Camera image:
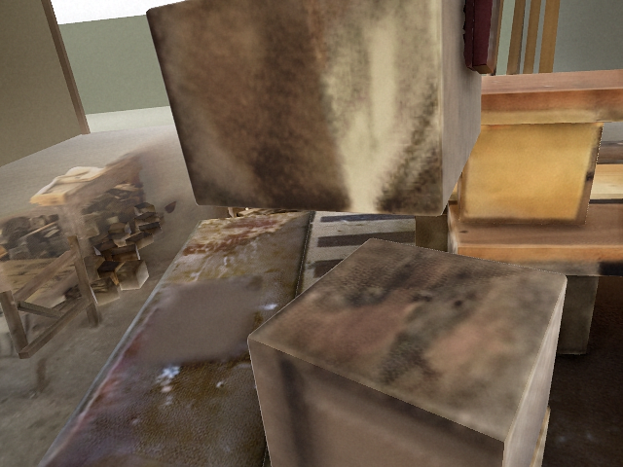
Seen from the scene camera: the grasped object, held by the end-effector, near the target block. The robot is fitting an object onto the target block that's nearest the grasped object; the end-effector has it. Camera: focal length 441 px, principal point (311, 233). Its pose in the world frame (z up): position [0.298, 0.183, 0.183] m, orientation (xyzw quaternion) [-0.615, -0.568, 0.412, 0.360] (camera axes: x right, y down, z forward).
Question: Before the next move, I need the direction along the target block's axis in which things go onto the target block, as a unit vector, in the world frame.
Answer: [0.00, 0.00, -1.00]
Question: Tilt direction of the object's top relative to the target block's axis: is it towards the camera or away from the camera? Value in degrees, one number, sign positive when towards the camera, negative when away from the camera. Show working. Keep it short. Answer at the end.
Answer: If it were straight, the object would be seen about 74° from end-on
It's seen about 74° from end-on
Its top leans 74 - 74 = 0°
Final answer: 0
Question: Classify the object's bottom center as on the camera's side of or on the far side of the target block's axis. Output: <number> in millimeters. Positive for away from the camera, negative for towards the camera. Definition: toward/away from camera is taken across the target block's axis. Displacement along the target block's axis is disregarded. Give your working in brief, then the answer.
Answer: Bottom at (352, 167), target block at (414, 303)
Gap along the axis ≈ 40.2 mm
Pushed straight on, it lands at (358, 259)
Its miss has a component of 44.2 px away from the camera
Scale that way ≈ 1.31 px/mm
Offset = 44.2 / 1.31 = 33.7 mm
Final answer: 33.7
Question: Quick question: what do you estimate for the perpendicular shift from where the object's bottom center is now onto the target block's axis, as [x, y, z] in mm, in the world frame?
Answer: [36.4, 15.6, 0.0]
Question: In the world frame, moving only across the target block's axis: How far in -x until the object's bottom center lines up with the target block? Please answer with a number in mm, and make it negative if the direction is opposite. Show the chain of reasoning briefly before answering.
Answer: Move right ≈ 20.7 mm, along [0.14, 0.99, 0.00]
Move away from the camera ≈ -33.8 mm, along [-0.99, 0.14, 0.00]
x: 20.7 × 0.14 + -33.8 × -0.99 = 36.4 mm
Final answer: -36.4
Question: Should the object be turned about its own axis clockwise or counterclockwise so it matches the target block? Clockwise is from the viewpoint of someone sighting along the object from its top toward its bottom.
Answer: clockwise
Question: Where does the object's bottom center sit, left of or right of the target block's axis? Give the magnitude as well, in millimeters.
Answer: left, 20.7 mm
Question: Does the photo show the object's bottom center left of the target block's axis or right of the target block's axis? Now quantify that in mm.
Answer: left, 20.7 mm
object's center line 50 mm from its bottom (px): (337, 26)
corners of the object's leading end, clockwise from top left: (194, 207), (305, 141), (480, 134), (442, 219)
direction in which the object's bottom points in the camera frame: [0.14, 0.90, 0.41]
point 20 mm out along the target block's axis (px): (414, 251)
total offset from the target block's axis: 39.6 mm
